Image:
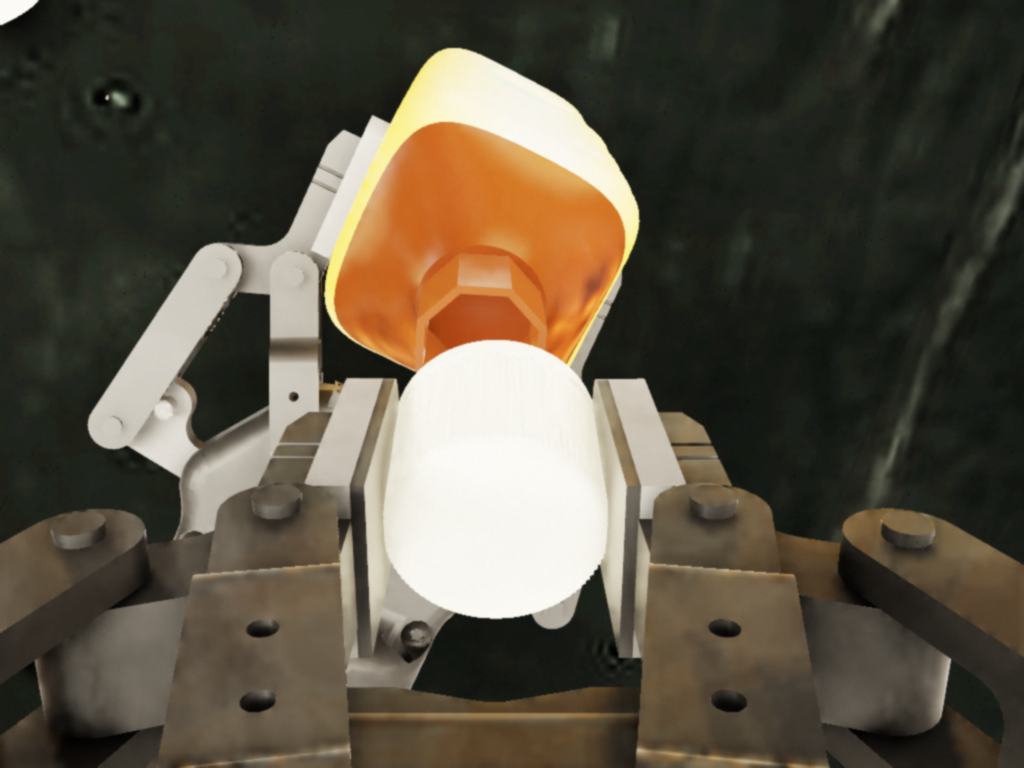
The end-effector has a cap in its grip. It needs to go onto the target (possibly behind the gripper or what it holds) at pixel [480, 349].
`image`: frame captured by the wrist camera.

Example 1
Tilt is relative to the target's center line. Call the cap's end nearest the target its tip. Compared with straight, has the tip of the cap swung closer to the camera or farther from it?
closer

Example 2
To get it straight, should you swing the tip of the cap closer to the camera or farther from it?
farther

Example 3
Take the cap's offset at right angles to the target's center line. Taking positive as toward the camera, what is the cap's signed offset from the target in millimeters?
-2.3 mm

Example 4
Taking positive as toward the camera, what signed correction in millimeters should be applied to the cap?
+2.3 mm

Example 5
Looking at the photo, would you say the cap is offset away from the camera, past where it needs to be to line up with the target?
Yes

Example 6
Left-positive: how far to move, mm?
2.4 mm
